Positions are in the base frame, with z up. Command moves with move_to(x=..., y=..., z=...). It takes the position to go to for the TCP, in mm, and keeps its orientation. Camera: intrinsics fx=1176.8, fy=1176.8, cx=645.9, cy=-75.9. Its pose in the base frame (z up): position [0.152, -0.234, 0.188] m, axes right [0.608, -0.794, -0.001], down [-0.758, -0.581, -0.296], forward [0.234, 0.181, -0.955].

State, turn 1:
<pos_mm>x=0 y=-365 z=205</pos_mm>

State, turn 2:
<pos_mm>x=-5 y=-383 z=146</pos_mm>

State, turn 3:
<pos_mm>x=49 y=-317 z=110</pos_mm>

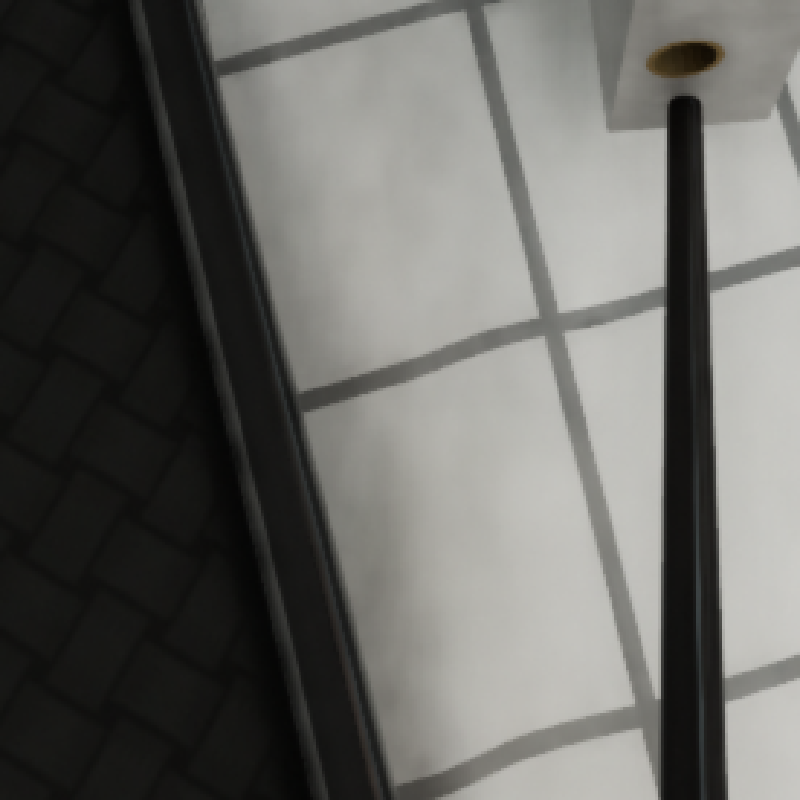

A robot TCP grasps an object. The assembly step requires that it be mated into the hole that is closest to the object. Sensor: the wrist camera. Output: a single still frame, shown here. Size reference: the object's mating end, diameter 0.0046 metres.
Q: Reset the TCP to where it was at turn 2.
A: move_to(x=-5, y=-383, z=146)
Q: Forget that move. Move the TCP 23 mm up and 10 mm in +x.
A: move_to(x=59, y=-317, z=133)
